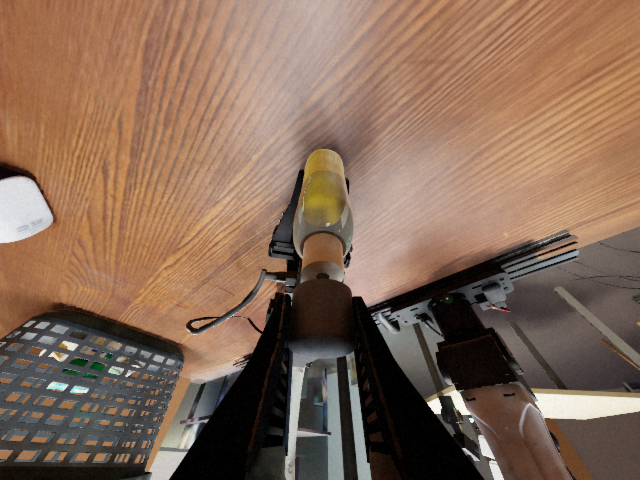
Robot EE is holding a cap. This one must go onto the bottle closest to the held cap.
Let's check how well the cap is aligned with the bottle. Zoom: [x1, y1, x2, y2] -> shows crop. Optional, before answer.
[260, 240, 400, 380]
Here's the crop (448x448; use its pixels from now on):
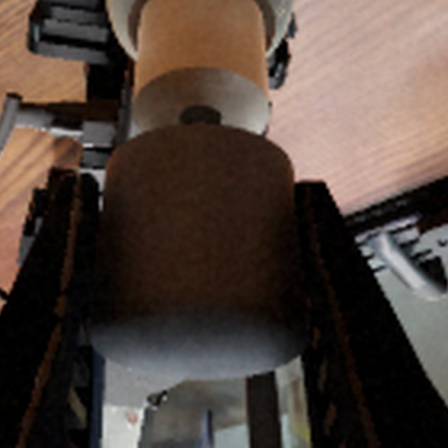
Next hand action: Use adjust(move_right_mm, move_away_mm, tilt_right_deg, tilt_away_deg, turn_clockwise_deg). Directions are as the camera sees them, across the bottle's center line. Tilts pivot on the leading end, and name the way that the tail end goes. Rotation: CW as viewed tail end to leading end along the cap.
adjust(0.1, 0.7, 0, -3, 0)
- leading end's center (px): (199, 178)
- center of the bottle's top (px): (200, 118)
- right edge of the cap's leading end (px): (294, 179)
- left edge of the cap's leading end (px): (105, 177)
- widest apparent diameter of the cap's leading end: 189 px
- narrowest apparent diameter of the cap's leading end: 100 px
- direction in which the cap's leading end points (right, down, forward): [0.01, -0.69, 0.73]
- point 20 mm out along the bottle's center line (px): (199, 216)
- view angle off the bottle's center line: 51°
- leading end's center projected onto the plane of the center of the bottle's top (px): (200, 116)
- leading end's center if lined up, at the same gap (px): (200, 180)
